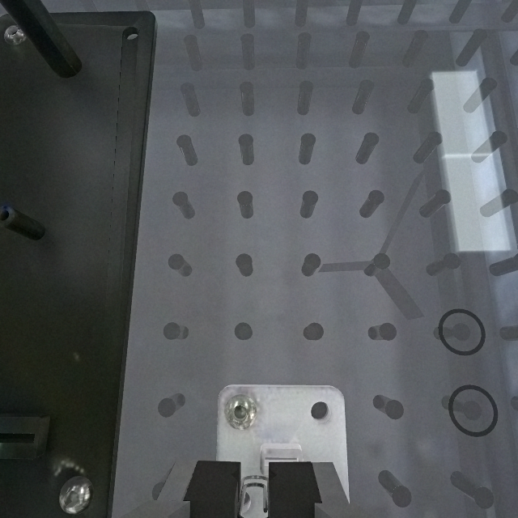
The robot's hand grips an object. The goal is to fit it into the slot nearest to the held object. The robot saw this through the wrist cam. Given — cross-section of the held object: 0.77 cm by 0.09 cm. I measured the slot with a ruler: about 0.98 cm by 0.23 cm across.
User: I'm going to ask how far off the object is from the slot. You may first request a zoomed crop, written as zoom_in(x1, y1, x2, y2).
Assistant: zoom_in(180, 378, 320, 518)
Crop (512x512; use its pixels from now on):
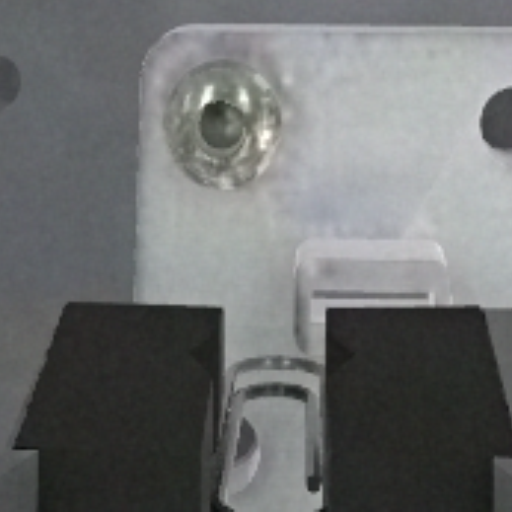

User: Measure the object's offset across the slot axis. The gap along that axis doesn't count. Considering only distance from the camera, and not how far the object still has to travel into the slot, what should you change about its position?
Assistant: Move it closer to the camera

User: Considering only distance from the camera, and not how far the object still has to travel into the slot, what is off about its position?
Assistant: It is too far from the camera

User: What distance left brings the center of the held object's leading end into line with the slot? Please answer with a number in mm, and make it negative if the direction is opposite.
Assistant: -7.3

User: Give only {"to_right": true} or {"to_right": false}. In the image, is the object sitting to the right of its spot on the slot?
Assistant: {"to_right": false}

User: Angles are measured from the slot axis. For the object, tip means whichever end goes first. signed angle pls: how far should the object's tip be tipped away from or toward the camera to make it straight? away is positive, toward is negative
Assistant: -6°

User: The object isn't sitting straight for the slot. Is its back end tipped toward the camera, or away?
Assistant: Toward

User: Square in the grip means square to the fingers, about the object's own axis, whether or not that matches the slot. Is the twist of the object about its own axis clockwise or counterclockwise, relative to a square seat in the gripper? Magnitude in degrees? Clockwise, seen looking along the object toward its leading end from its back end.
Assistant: 0°
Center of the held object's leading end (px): (278, 361)
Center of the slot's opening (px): (372, 308)
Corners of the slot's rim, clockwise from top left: (311, 291), (434, 292), (435, 325), (311, 323)
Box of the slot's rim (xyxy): [311, 291, 435, 325]
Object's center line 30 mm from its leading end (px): (266, 498)
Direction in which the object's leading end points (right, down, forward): [0.01, 0.35, 0.94]
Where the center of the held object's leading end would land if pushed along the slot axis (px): (280, 342)
